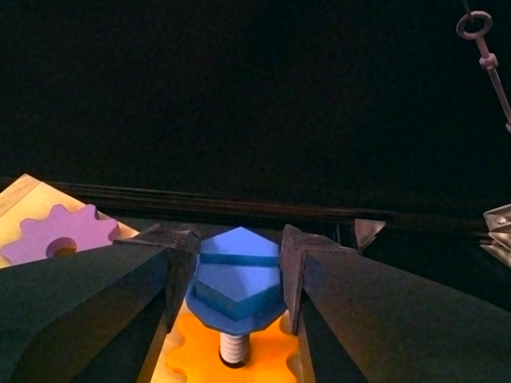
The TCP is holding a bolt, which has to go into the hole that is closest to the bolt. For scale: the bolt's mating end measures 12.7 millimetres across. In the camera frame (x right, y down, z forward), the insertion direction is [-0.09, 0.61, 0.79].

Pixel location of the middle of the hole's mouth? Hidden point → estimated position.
(235, 350)
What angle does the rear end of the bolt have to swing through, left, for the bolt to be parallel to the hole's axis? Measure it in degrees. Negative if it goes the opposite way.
-3
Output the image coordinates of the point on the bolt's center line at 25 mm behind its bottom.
(236, 317)
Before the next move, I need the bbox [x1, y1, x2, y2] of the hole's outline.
[218, 333, 251, 368]
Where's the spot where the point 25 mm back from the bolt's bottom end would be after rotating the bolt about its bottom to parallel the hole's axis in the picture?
(238, 328)
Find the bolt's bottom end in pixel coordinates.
(234, 349)
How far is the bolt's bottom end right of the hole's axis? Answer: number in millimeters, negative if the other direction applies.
0
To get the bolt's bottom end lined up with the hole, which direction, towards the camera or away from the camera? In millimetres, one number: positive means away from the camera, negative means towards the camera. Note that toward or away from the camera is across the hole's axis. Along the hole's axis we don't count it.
0
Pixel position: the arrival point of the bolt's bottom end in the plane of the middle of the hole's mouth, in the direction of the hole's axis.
(234, 351)
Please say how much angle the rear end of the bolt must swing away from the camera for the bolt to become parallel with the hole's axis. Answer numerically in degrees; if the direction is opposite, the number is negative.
-9
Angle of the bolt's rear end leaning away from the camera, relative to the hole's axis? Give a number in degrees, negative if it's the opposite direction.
9
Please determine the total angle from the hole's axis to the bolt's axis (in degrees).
9
